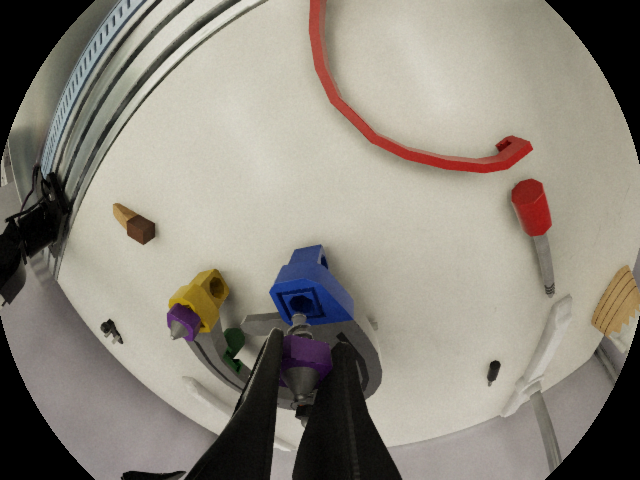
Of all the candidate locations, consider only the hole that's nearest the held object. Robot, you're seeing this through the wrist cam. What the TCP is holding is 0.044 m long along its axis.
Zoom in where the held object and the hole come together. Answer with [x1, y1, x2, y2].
[250, 260, 350, 360]
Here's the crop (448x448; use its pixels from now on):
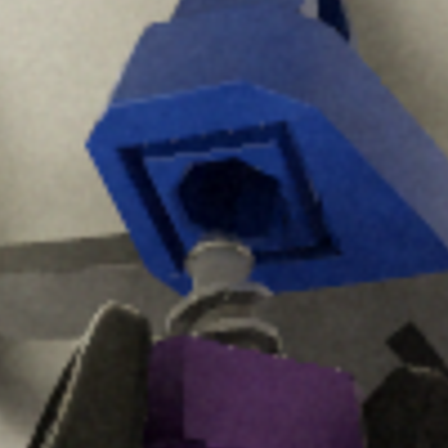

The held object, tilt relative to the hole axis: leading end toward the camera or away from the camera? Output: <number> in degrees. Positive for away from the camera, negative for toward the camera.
+4

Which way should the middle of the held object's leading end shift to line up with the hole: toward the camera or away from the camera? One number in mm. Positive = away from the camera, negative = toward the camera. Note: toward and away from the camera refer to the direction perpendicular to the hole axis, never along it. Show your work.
Leading end at [218, 246], hole at [231, 205]
Gap along the axis ≈ 6.8 mm
Pushed straight in, it lands at [230, 203]
Its miss has a component of 1.1 px toward the camera
Scale that way ≈ 6.38 px/mm
Offset = 1.1 / 6.38 = 0.2 mm
=> +0.2

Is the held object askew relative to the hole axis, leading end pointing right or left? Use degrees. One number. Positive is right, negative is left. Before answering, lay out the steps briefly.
Leading end at [218, 246]
20 mm back along its center line: [222, 393]
If it were straight, that would be at [179, 394]
The difference has a component of 41.2 px right
At about 10.97 px/mm, that's 41.2 / 10.97 = 3.8 mm
Its tail end leans asin(3.8 / 20) = 11° that way, so its leading end points left
=> -11

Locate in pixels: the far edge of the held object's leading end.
[213, 266]

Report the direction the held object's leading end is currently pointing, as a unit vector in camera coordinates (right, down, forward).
[-0.09, -0.42, 0.90]
